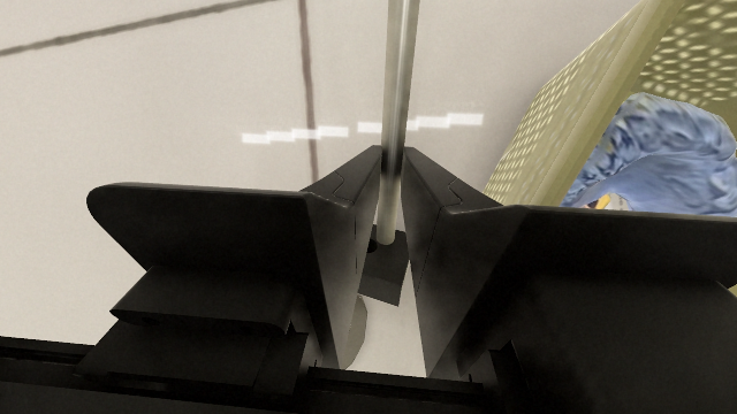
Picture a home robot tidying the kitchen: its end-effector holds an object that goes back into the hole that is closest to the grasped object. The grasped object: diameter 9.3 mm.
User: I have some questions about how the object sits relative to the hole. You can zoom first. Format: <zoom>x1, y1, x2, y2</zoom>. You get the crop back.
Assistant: <zoom>330, 170, 450, 290</zoom>
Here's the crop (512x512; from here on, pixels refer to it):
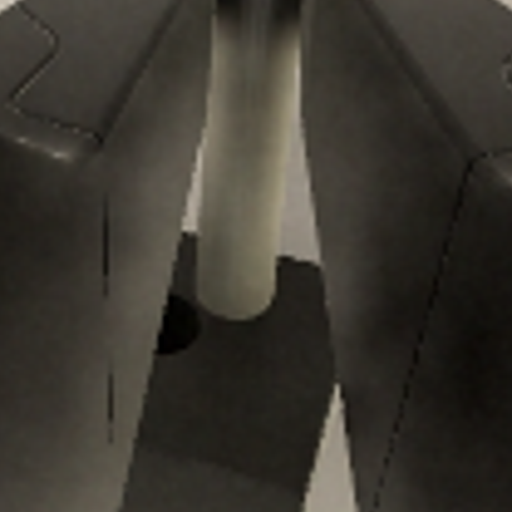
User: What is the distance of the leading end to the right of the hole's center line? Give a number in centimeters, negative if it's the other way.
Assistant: 0.90
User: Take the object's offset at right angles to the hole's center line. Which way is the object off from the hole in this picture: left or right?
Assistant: right
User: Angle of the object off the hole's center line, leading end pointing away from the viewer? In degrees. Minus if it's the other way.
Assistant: -6
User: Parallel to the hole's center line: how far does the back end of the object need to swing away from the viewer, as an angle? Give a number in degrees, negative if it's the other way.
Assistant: -6
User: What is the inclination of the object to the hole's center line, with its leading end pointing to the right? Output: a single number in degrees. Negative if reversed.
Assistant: -1
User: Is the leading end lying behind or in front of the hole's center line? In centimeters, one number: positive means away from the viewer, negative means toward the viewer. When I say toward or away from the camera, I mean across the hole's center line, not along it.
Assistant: -0.03
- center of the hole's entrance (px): [159, 322]
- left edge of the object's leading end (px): [194, 295]
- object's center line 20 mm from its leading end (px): [244, 157]
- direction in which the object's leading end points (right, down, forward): [-0.02, 0.85, 0.53]
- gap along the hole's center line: 0.54 cm
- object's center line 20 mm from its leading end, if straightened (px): [242, 169]
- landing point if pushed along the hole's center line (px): [231, 328]
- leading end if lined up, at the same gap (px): [159, 292]
